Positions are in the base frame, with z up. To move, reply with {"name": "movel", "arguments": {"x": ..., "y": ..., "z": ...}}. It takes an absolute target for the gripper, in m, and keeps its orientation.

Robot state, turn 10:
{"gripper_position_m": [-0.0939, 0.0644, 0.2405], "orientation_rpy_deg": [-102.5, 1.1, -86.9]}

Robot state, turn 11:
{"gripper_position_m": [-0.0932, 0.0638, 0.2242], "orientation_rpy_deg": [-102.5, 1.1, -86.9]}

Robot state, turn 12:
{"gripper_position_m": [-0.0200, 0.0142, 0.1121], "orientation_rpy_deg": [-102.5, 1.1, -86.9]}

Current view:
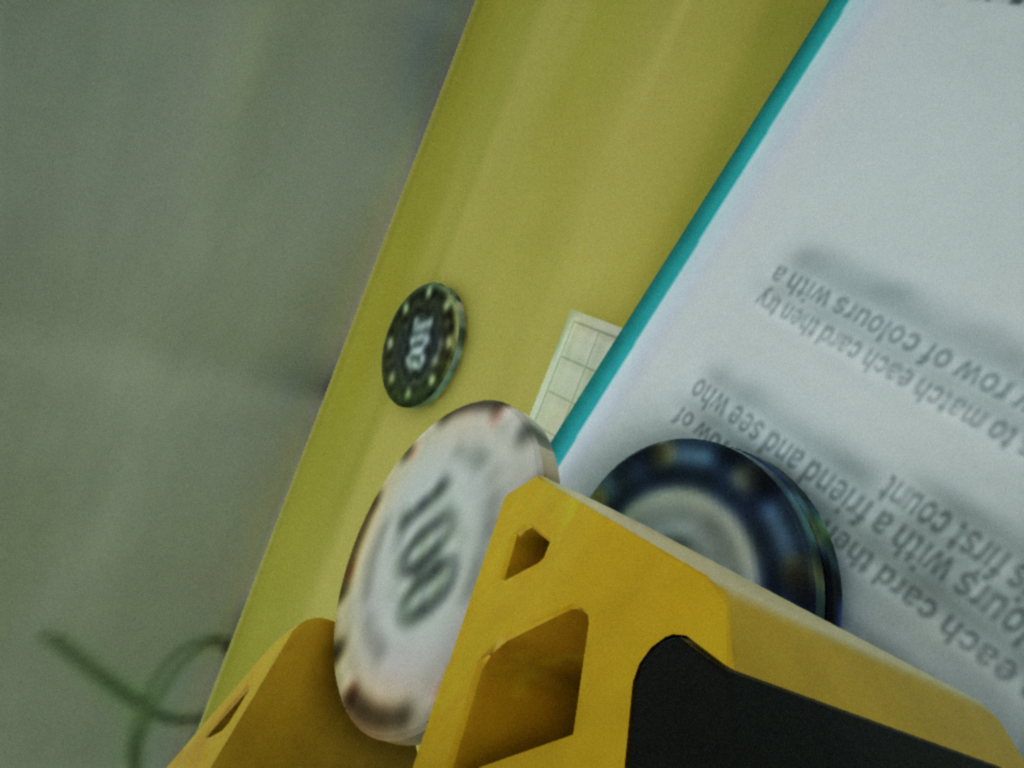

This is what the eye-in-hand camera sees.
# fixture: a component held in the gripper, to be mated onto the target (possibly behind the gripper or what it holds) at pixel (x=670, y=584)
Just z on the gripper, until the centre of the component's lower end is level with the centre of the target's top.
{"name": "movel", "arguments": {"x": -0.0200, "y": 0.0142, "z": 0.0815}}

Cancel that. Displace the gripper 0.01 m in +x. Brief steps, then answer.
Now at [-0.0200, 0.0142, 0.1121]
Move by [0.0100, 0.0000, 0.0000]
x: -0.0200 + 0.0100 = -0.0100
y: 0.0142 + 0.0000 = 0.0142
z: 0.1121 + 0.0000 = 0.1121
Answer: {"name": "movel", "arguments": {"x": -0.0100, "y": 0.0142, "z": 0.1121}}

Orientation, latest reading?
[-102.5, 1.1, -86.9]
